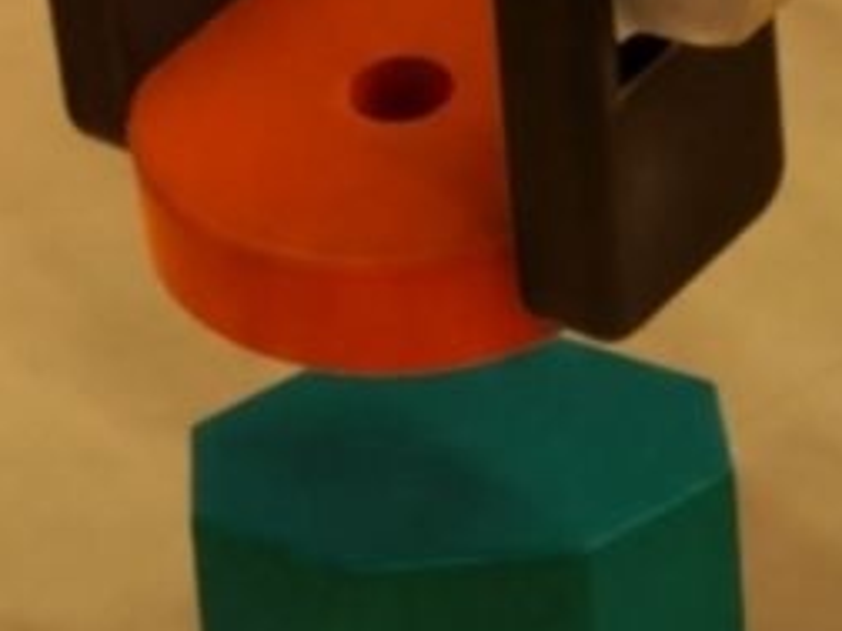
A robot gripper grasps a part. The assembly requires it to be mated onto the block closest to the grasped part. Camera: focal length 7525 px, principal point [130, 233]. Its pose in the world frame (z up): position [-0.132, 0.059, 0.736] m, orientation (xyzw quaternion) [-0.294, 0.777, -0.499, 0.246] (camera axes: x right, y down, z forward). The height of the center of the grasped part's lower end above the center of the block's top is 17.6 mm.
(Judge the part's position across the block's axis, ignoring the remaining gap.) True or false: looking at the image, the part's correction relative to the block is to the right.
True
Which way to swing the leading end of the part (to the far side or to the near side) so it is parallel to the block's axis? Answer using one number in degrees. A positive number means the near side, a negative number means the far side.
16
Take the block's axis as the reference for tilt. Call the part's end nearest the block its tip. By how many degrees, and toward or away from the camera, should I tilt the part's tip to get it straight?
16 degrees, toward the camera.
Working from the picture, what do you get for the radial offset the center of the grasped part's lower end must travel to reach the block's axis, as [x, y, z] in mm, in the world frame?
[-1.8, -0.8, 0.0]
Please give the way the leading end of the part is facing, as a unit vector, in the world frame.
[0.16, -0.22, -0.96]
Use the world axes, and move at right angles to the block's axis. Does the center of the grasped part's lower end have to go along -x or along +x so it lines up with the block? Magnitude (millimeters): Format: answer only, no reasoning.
-x, 1.8 mm
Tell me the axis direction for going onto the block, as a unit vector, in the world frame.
[0.00, 0.00, -1.00]
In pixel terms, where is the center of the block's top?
[459, 444]
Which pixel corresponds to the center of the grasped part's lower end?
[413, 207]
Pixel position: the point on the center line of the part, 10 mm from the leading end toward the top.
[398, 92]
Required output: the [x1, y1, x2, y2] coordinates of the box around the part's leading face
[145, 44, 683, 380]
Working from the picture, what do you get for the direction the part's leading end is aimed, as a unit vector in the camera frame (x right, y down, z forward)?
[0.13, 0.78, 0.61]
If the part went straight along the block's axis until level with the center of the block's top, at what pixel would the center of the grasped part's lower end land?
[432, 442]
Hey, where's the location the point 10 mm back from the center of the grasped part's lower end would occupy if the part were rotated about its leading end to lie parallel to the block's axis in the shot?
[402, 71]
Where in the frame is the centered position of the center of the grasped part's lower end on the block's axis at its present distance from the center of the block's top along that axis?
[440, 209]
